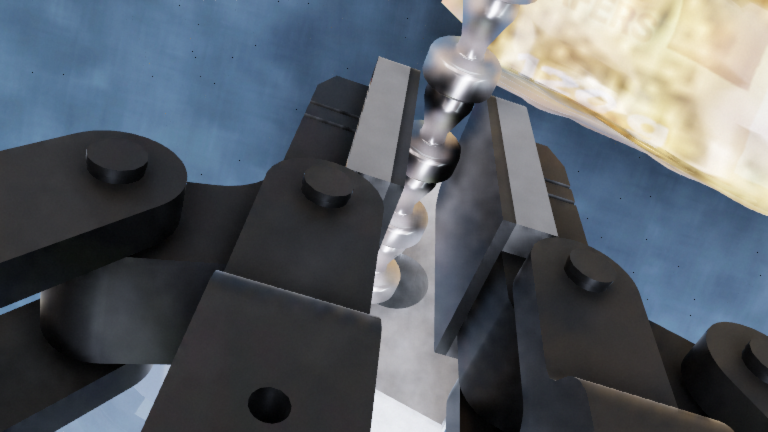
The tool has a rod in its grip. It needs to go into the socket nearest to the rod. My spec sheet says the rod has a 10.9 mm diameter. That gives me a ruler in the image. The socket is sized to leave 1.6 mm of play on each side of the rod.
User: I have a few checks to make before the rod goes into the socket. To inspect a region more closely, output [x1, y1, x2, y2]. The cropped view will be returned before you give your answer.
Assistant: [250, 100, 560, 410]
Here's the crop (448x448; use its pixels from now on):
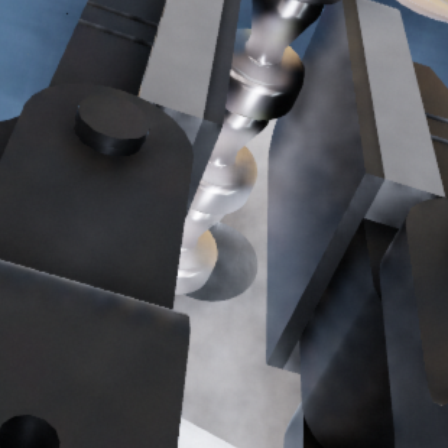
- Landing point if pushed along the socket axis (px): (167, 275)
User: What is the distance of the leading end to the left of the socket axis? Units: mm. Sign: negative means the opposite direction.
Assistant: 4.9
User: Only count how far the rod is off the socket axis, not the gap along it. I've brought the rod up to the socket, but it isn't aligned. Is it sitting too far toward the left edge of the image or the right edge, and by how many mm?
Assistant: The left edge, 4.9 mm
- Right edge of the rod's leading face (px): (208, 276)
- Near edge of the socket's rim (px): (198, 300)
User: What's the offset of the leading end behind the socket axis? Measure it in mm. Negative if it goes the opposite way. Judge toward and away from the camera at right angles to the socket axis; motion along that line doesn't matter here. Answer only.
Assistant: -4.3
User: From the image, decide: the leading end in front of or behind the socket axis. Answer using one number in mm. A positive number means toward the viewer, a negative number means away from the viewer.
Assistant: 4.3
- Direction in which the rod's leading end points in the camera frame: [-0.29, 0.69, 0.66]
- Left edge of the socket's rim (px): (157, 247)
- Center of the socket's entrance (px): (207, 259)
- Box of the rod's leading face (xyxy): [130, 232, 208, 296]
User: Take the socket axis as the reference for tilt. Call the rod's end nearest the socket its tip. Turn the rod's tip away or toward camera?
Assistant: away
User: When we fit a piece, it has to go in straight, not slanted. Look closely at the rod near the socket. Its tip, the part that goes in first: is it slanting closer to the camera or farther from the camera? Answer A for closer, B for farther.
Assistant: A
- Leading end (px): (169, 263)
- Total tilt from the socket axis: 9°
